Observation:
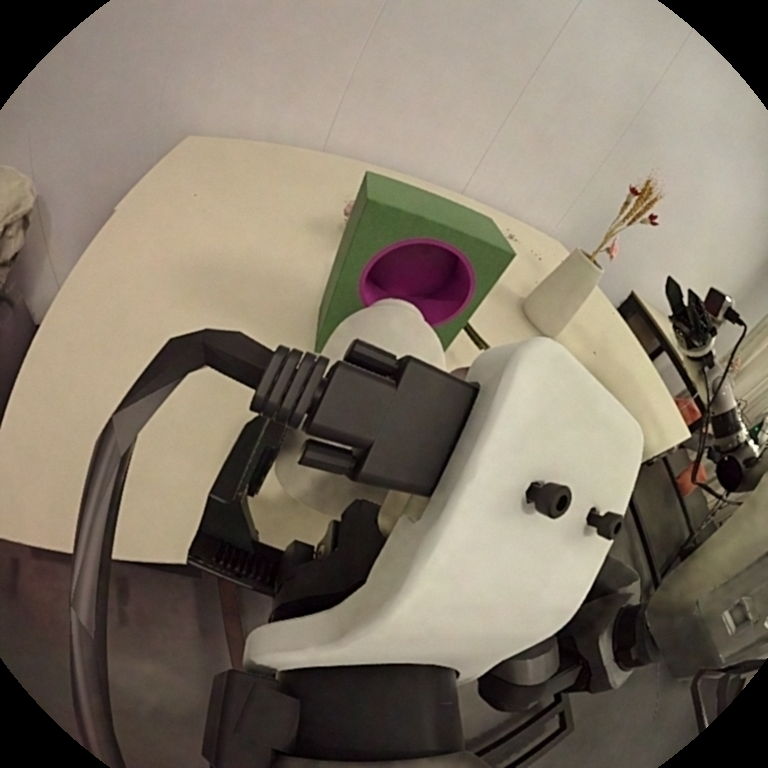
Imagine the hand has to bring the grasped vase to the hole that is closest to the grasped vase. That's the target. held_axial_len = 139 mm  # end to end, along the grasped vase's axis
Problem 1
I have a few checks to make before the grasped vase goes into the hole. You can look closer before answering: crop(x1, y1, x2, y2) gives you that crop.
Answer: crop(170, 80, 610, 520)
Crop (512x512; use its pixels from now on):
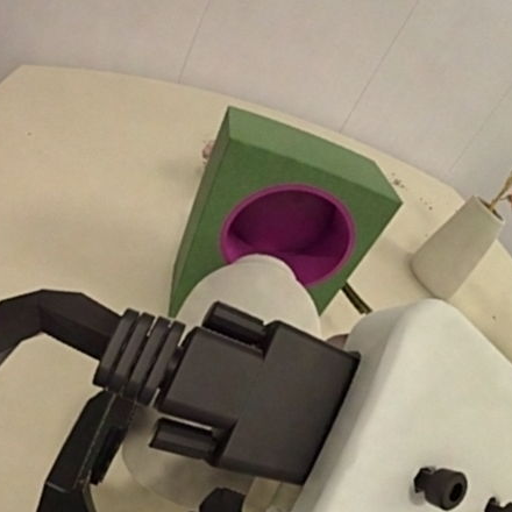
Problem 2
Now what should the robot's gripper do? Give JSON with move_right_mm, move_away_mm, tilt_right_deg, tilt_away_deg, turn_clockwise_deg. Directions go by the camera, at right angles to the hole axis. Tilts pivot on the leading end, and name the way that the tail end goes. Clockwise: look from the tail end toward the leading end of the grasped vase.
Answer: {"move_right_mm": 21.7, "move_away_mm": -22.4, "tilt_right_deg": 11, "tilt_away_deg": 11, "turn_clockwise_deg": 0}
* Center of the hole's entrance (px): (288, 243)
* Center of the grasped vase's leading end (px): (260, 284)
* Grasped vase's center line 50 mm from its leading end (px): (248, 337)
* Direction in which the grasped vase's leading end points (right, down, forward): [0.16, -0.70, 0.69]
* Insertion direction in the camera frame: [-0.06, -0.81, 0.58]
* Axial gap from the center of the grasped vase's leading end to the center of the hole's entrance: 9.1 mm
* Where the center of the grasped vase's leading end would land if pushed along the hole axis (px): (259, 275)
